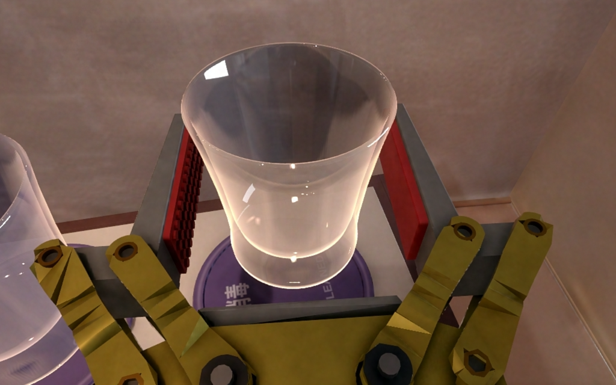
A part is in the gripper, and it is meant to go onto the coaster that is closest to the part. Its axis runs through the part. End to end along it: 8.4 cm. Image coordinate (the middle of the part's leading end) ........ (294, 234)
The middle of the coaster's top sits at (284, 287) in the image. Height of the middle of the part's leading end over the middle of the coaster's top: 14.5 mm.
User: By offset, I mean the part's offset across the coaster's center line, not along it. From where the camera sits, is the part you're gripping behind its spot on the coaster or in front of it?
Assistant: Behind
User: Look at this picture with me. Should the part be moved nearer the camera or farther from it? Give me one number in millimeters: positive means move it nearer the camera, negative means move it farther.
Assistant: +21 mm
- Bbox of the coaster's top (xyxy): [192, 218, 373, 382]
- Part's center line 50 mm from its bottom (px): (292, 162)
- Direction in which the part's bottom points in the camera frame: [-0.01, 0.67, 0.74]
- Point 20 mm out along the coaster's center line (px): (282, 266)
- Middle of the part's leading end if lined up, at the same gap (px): (283, 272)
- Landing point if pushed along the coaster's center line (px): (294, 251)
